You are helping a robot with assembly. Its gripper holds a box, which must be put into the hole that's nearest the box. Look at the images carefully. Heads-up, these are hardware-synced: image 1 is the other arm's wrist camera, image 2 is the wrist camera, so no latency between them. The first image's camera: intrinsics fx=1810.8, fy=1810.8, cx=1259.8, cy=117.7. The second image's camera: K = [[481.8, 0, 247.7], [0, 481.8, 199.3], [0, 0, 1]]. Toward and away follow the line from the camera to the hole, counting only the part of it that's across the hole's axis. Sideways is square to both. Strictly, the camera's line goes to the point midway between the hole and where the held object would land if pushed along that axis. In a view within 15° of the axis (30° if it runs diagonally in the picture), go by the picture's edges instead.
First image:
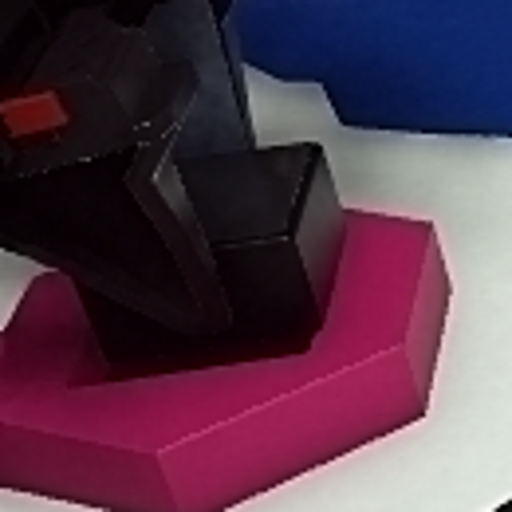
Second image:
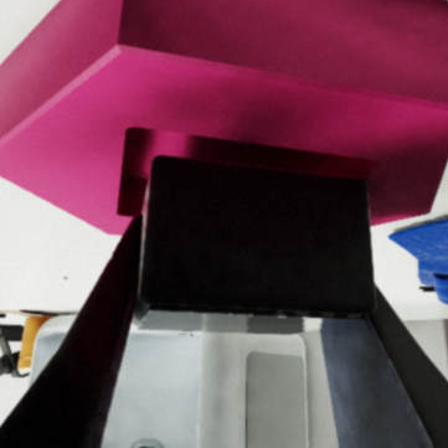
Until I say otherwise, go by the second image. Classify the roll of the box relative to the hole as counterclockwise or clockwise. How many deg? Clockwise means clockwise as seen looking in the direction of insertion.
Counterclockwise, 1°
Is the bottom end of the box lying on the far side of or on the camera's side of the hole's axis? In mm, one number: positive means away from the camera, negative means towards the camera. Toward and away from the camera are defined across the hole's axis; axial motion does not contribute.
5.5
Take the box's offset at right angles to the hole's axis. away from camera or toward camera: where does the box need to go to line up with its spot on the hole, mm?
toward camera, 5.5 mm
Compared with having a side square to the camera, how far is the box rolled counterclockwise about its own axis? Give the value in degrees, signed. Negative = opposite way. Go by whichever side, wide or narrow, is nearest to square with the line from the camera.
-14
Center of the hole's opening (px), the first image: (212, 308)
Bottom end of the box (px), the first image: (234, 296)
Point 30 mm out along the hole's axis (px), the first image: (176, 212)
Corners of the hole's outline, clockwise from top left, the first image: (122, 267), (344, 237), (308, 353), (63, 389)
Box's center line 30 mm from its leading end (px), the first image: (200, 200)
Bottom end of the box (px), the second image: (239, 202)
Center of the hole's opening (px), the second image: (230, 192)
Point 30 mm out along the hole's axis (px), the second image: (227, 315)
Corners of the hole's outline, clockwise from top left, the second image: (126, 125), (384, 161), (290, 231), (116, 215)
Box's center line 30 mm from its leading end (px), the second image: (236, 321)
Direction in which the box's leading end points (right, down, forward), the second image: [0.01, -0.94, 0.34]
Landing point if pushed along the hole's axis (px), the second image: (239, 200)
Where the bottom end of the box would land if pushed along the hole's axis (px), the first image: (235, 298)
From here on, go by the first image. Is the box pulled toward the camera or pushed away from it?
pushed
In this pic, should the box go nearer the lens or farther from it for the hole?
Nearer
